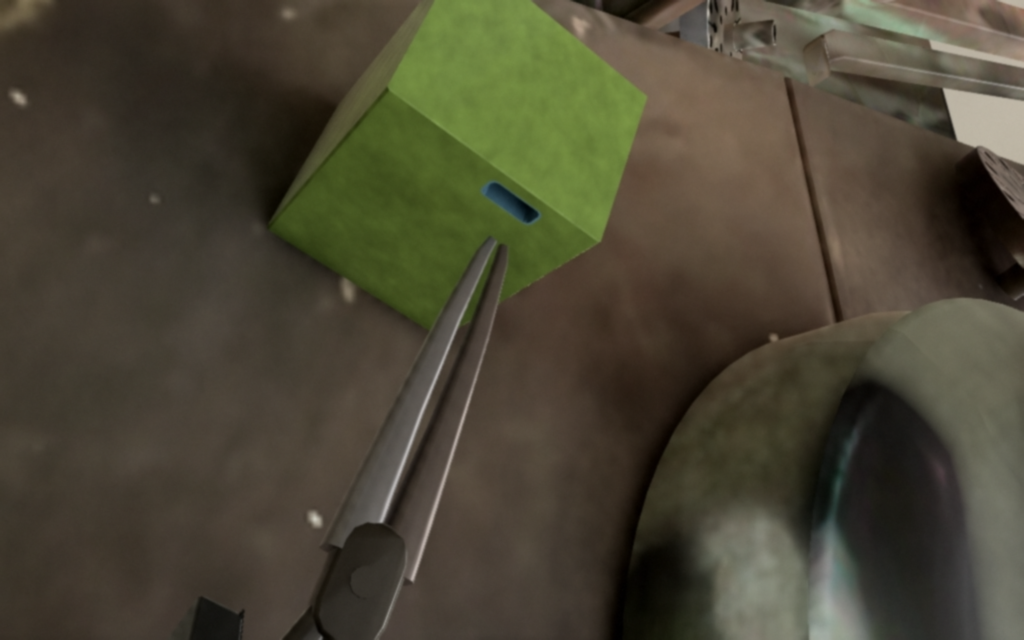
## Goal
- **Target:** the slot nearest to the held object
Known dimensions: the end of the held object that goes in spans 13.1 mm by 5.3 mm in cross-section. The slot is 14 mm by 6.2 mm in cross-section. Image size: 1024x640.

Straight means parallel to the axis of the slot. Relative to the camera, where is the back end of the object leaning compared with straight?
Away from the camera
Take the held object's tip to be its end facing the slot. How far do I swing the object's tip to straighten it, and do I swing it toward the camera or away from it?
2°, away from the camera
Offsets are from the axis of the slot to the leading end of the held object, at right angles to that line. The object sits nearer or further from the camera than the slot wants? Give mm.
Further, 8.0 mm.
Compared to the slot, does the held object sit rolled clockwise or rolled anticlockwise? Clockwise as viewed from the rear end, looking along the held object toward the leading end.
anticlockwise
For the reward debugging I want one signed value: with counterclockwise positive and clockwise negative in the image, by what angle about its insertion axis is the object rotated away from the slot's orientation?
7°
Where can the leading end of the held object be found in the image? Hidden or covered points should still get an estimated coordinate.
(497, 242)
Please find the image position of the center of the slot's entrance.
(511, 203)
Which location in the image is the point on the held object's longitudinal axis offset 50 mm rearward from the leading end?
(425, 423)
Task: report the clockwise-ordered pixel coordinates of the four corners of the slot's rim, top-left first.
(480, 191), (494, 180), (541, 214), (526, 224)
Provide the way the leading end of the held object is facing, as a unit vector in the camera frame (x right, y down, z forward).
[0.30, -0.81, 0.50]
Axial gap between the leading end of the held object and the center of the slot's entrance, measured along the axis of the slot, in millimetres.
6.3 mm
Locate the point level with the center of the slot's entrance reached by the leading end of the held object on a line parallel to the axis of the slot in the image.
(505, 223)
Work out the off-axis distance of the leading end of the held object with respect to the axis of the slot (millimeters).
8.0 mm
